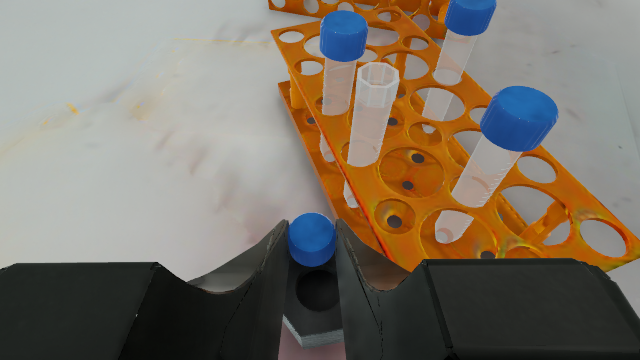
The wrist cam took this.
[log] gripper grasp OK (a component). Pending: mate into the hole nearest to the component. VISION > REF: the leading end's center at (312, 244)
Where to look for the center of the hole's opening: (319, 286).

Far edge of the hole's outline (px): (317, 264)
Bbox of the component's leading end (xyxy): [288, 223, 335, 266]
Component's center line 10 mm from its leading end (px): (311, 234)
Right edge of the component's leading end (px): (335, 242)
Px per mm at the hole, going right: 2.1
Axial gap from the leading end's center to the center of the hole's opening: 14.6 mm
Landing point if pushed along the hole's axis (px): (313, 257)
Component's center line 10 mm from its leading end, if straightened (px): (311, 234)

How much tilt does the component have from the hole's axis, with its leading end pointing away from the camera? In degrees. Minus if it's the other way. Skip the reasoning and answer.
+0.2

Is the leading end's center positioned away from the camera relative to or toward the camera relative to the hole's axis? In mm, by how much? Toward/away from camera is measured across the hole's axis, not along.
Away, 14.8 mm

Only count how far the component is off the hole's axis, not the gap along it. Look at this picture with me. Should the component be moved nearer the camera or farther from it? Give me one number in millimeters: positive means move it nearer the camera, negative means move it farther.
+14.8 mm
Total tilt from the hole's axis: 0.2 degrees
